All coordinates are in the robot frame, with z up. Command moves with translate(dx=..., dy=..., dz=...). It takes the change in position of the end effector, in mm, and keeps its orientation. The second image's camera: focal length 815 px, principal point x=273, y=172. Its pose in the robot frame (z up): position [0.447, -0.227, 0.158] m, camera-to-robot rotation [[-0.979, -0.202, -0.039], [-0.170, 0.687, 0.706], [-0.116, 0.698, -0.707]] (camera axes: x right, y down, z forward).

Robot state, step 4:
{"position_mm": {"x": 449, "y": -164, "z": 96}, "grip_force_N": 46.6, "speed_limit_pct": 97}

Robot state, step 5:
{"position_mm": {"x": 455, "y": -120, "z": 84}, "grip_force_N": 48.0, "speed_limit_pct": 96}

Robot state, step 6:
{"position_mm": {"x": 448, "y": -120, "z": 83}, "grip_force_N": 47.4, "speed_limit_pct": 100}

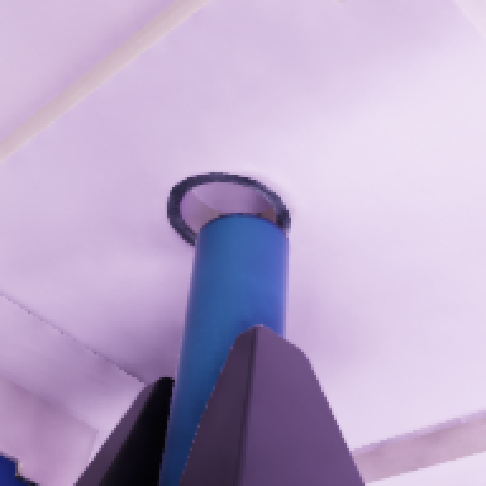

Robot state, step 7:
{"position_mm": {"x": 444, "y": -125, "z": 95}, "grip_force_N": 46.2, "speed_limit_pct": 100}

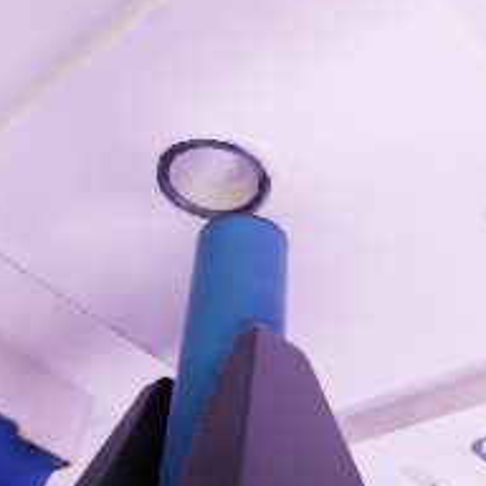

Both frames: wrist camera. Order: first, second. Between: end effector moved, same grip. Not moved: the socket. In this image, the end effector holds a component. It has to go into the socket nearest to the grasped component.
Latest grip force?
46.2 N

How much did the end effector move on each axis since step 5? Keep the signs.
{"x": -11, "y": -5, "z": 11}
